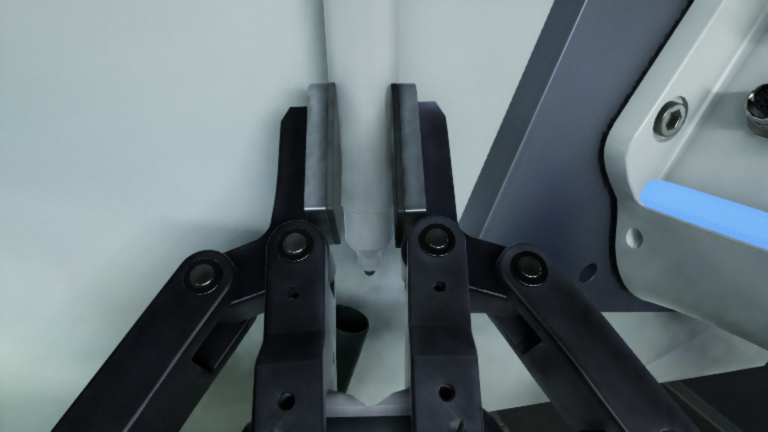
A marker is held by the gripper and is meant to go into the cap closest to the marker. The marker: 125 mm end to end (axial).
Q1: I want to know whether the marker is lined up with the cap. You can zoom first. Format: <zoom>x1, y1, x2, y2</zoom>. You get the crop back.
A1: <zoom>270, 190, 450, 370</zoom>
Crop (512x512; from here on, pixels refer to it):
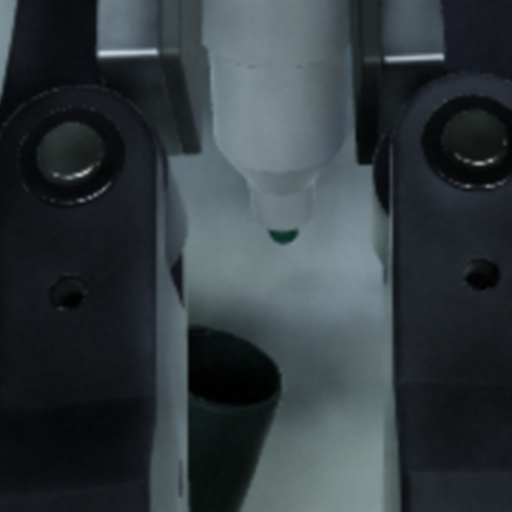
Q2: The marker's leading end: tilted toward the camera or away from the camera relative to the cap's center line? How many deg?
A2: 16° away
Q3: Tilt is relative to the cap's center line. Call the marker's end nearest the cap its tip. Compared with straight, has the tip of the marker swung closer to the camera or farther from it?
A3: farther
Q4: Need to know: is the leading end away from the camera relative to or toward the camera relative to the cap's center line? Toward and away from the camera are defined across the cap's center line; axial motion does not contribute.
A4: Away
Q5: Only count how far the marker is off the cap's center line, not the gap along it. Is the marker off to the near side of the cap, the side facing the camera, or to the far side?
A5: far
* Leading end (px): (284, 239)
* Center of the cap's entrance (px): (219, 366)
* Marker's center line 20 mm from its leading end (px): (280, 102)
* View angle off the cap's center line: 57°
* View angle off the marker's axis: 49°
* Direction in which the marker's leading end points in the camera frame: [0.00, 0.83, 0.56]
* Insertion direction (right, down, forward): [-0.31, 0.89, 0.34]
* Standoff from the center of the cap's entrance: 18 mm
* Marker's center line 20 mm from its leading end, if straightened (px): (335, 91)
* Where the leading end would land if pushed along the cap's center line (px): (241, 361)
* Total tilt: 22°
